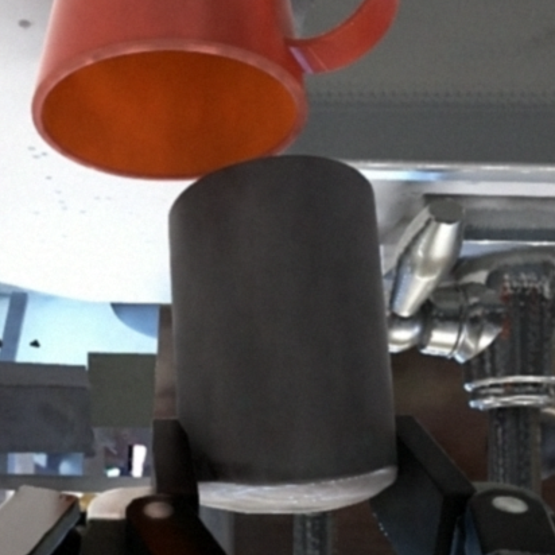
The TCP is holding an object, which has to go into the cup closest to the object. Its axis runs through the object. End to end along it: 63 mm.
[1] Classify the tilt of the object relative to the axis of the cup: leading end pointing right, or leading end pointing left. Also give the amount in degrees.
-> 4.1 degrees left
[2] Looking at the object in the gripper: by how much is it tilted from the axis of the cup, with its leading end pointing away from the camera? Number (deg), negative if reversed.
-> 7.1
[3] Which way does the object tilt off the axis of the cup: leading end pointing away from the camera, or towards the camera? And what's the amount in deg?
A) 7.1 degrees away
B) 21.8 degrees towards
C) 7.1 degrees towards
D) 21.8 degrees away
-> A
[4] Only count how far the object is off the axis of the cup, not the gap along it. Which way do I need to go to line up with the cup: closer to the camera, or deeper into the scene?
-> Closer to the camera.
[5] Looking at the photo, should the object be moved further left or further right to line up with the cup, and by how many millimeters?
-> Further left, 22 mm
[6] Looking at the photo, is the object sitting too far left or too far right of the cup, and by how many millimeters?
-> Too far right, 22 mm
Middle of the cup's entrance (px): (168, 124)
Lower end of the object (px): (268, 210)
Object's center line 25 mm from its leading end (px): (276, 321)
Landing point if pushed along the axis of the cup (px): (269, 129)
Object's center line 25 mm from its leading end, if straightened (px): (267, 326)
